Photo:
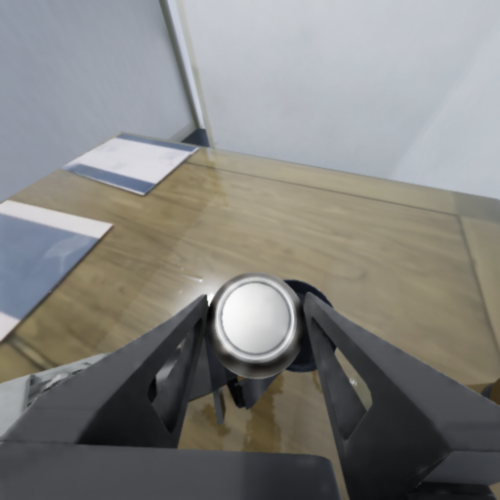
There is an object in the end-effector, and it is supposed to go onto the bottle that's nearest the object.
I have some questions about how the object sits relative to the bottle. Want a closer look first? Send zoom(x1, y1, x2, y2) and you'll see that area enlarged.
zoom(120, 180, 390, 450)
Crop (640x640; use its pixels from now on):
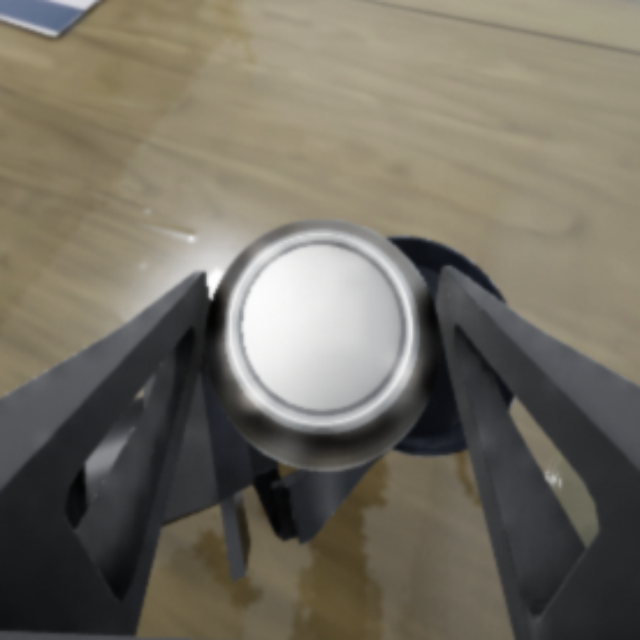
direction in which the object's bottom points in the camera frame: [0.04, 0.56, 0.83]
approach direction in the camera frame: [0.06, 0.54, 0.84]
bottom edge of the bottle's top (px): [429, 458]
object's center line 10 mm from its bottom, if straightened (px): [320, 321]
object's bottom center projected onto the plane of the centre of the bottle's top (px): [321, 331]
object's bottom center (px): [321, 328]
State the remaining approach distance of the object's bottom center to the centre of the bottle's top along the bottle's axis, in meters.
Can't tell exactly from nearly end-on: roughly 0.0000 to 0.0080 m. A look from the side would settle it.
